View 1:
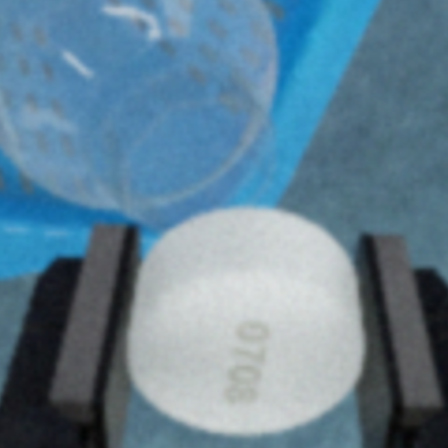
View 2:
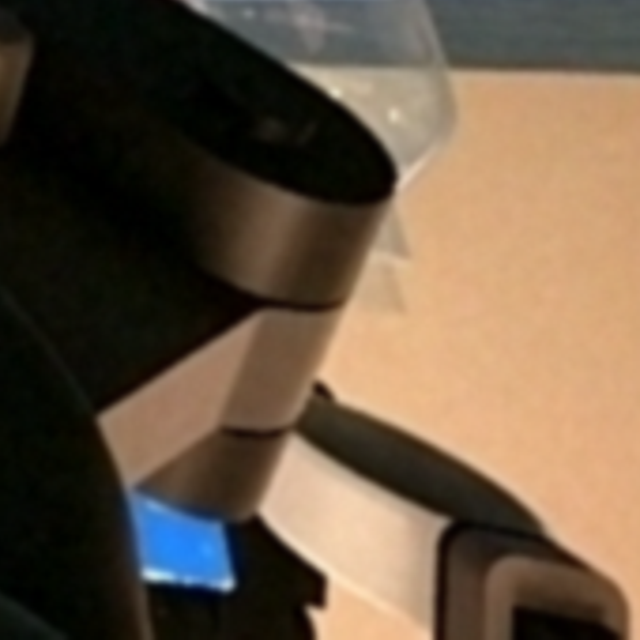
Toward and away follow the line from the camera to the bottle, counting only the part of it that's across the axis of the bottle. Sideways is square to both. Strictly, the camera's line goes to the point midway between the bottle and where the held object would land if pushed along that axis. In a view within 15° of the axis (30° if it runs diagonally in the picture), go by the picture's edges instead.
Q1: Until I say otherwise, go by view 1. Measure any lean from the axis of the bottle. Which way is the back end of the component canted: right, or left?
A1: It's canted left.
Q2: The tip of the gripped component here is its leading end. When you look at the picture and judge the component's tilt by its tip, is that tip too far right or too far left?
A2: The tip is too far right.
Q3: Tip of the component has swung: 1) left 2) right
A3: 2
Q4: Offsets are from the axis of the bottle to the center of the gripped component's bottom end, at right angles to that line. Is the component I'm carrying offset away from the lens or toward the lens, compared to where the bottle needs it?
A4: It's offset away from the lens.
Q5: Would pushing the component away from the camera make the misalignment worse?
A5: Yes
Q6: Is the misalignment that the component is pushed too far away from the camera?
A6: Yes
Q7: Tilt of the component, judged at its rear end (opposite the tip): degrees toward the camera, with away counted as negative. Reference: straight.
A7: 10°
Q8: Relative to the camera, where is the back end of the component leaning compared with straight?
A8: Toward the camera
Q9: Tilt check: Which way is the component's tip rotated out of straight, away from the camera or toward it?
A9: The tip is rotated 10° away from the camera.
